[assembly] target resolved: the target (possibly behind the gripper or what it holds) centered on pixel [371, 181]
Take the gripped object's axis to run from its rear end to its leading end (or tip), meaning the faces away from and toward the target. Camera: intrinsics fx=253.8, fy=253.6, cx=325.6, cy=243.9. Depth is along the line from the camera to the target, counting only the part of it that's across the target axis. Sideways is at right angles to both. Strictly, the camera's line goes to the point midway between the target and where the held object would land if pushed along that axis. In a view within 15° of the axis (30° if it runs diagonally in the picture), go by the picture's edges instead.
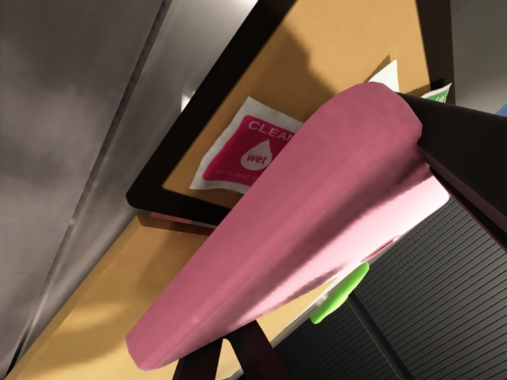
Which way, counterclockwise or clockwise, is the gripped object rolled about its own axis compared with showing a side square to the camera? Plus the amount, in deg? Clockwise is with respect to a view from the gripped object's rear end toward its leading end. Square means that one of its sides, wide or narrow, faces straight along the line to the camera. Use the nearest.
counterclockwise, 19.1°
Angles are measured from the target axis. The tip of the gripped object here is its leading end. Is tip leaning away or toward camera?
toward
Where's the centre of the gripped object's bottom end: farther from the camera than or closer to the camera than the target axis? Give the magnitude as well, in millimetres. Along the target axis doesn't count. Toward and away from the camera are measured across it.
closer, 15.7 mm
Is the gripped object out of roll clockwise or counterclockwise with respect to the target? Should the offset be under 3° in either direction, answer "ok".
counterclockwise
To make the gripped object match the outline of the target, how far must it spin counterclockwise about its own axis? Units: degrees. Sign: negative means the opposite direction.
-6.9
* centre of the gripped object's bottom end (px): [350, 230]
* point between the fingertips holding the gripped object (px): [285, 225]
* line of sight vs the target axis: 63.3°
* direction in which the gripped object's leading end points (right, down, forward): [-0.56, -0.81, 0.20]
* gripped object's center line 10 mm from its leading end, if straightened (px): [363, 247]
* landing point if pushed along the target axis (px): [326, 200]
